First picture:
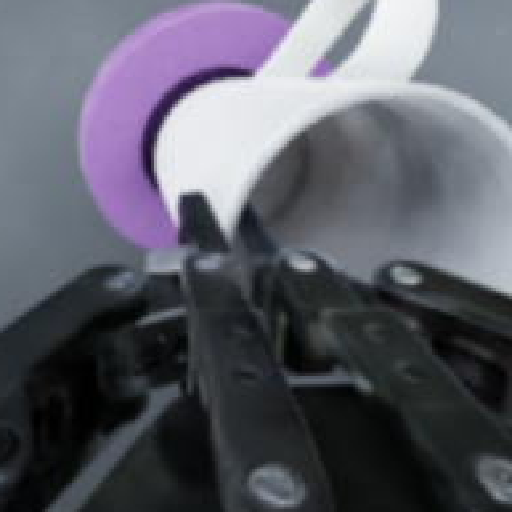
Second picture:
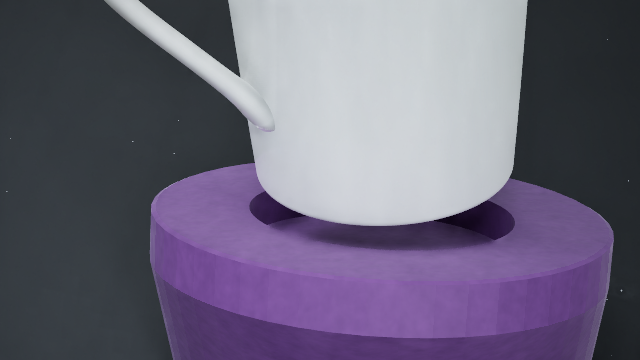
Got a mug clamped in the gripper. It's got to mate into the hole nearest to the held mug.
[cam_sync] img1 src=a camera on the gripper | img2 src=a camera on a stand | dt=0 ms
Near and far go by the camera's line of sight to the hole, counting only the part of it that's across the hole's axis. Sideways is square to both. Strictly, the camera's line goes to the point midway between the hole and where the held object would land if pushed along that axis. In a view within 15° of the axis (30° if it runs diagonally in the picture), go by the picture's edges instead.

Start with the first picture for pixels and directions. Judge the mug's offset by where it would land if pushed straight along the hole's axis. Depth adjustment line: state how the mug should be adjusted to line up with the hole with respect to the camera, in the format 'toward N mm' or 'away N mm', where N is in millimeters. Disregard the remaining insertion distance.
toward 3.3 mm
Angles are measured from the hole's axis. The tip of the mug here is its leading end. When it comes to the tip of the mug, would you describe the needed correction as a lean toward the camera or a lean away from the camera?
Toward
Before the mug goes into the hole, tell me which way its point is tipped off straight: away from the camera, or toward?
Away
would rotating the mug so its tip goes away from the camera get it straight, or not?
no
